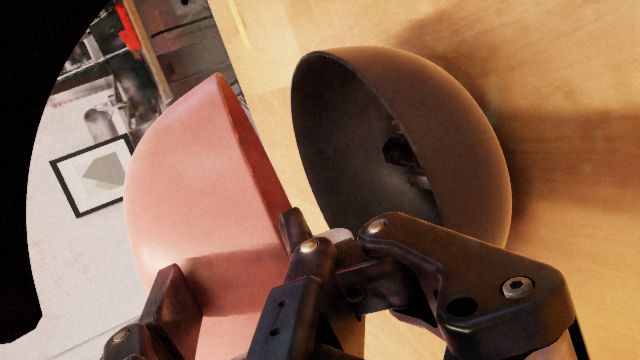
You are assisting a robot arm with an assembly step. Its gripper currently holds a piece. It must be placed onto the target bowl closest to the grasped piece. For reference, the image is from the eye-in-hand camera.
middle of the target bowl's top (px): (357,194)
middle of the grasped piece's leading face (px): (292,225)
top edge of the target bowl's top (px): (295,65)
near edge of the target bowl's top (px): (423,164)
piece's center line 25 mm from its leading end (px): (248,245)
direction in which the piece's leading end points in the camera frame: [0.91, -0.41, 0.03]
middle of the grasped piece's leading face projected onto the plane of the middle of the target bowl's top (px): (369,189)

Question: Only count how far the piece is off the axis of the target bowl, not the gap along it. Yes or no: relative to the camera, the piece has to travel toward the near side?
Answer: No

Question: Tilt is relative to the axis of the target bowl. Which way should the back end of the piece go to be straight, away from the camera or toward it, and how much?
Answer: Toward the camera, 15.9 degrees.

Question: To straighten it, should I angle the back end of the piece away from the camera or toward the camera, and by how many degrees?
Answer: Toward the camera, 15.9 degrees

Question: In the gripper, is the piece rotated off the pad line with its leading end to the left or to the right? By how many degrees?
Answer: 88.4° right
